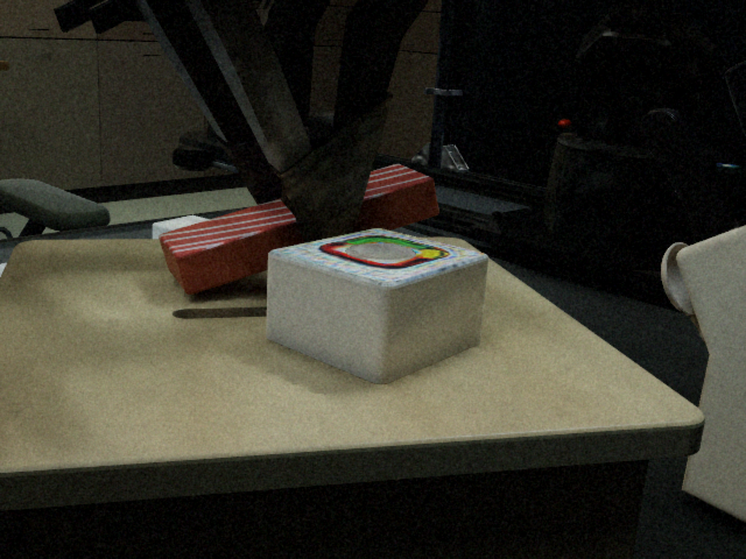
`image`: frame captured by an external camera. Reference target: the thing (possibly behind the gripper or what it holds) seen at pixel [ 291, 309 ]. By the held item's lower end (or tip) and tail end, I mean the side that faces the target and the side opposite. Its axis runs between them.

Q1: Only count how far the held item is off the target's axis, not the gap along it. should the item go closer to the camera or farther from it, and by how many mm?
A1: closer to the camera, 25.7 mm
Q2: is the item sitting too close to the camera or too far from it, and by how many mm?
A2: too far from the camera, 25.7 mm
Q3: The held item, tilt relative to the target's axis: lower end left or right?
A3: right
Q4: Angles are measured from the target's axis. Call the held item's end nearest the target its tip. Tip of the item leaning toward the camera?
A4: No
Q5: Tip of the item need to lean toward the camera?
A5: Yes
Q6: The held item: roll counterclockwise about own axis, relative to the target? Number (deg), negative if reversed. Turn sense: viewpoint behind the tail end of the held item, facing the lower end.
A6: 8.6
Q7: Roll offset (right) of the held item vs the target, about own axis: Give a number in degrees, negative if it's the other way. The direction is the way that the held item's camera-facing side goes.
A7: 8.6
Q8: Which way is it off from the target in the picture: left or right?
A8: Right
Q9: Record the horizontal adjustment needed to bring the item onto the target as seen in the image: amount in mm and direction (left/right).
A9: 3.0 mm left
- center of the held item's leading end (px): (305, 242)
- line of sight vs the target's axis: 71.0°
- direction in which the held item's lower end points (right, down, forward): [0.18, 0.91, 0.39]
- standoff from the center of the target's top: 11.3 mm
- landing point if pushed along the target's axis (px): (303, 280)
